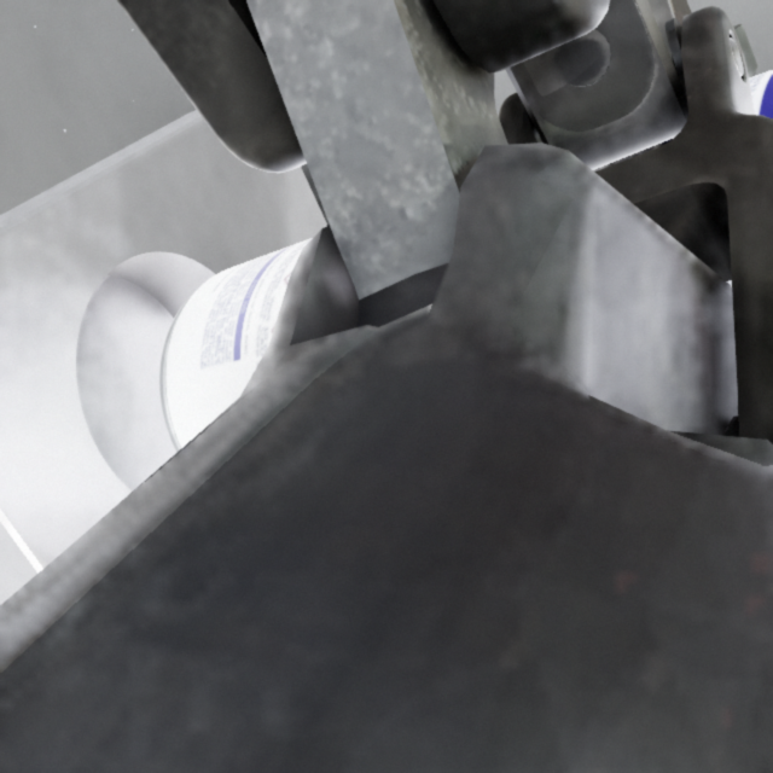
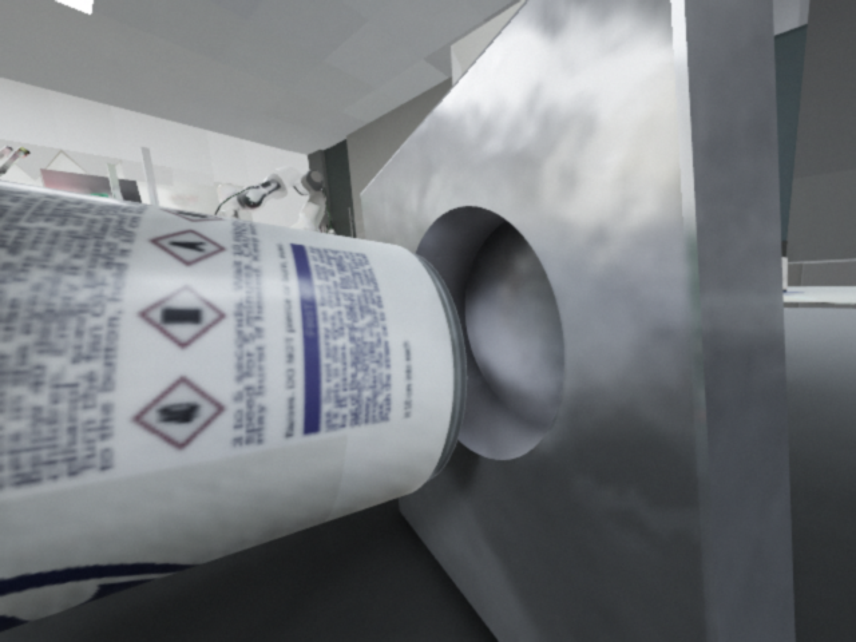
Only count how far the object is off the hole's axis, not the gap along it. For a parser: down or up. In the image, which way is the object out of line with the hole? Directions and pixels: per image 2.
down
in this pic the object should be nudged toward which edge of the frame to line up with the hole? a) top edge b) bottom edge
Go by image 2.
a
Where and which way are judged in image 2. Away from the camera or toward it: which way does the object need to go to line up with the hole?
toward
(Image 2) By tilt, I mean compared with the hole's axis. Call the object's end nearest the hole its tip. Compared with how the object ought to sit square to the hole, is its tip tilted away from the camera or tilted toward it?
Away from the camera
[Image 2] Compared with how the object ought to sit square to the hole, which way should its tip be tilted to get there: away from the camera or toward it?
Toward it
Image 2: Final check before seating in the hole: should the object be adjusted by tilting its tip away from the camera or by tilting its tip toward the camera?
It should be adjusted by tilting its tip 6° toward the camera.
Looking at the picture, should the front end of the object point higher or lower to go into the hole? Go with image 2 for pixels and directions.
higher
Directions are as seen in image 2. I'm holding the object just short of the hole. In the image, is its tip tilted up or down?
Down
